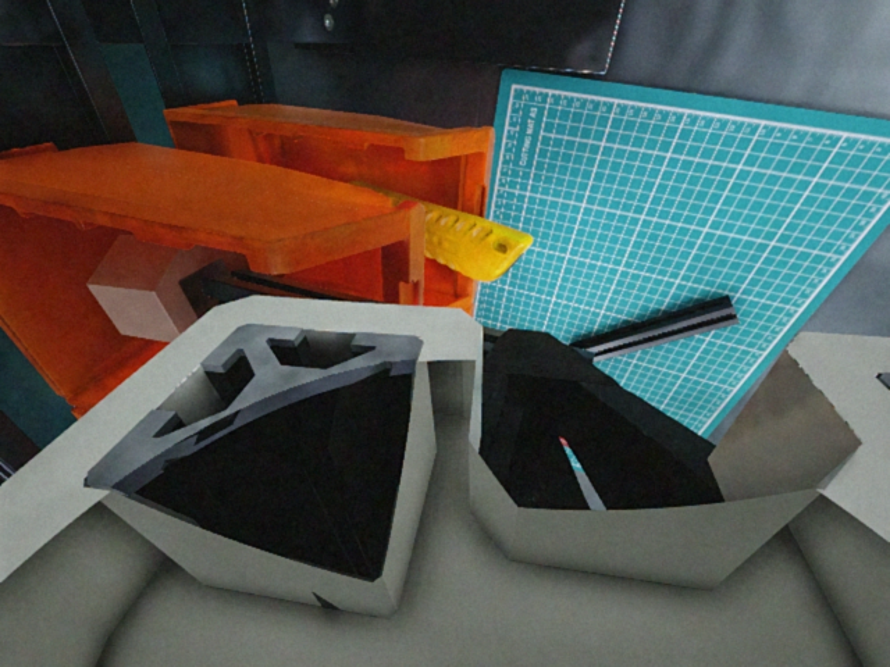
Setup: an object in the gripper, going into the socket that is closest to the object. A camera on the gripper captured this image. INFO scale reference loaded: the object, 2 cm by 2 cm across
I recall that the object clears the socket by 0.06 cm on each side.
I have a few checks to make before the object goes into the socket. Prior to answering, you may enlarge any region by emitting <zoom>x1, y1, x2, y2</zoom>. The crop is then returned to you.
<zoom>120, 240, 270, 390</zoom>
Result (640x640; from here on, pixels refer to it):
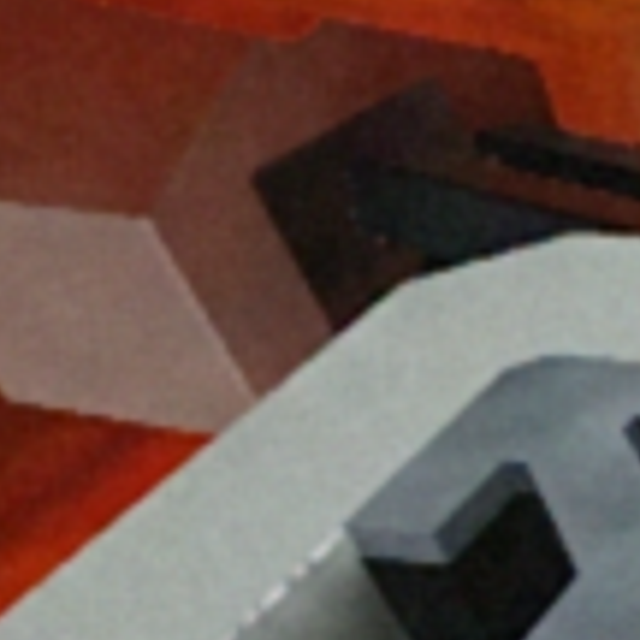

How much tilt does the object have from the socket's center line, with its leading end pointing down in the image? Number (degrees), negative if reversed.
-7

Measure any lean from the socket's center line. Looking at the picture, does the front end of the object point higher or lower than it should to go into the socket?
higher

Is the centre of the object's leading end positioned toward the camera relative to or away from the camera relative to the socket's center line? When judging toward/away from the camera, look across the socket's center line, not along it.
away

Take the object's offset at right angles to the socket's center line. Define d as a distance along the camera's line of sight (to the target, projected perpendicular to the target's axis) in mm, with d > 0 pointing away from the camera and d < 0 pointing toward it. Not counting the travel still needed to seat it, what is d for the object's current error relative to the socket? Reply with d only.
3.7

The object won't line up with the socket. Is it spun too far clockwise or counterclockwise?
It's spun 16° too far clockwise.

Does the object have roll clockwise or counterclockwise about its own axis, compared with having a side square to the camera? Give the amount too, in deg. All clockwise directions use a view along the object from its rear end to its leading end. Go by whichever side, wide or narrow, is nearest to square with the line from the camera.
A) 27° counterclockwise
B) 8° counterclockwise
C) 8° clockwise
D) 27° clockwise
A

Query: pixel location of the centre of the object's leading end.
(459, 240)

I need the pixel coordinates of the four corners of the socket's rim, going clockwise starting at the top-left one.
(246, 174), (436, 71), (524, 263), (358, 378)

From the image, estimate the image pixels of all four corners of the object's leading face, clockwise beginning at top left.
(345, 157), (537, 119), (555, 311), (376, 369)

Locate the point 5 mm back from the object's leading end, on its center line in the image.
(498, 251)

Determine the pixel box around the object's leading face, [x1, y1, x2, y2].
[345, 119, 555, 369]

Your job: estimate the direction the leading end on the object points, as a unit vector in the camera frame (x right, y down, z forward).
[-0.92, -0.23, 0.33]

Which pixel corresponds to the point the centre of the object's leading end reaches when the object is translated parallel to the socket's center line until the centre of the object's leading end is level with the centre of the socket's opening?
(432, 237)

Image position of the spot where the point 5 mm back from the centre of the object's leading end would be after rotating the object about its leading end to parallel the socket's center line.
(499, 244)
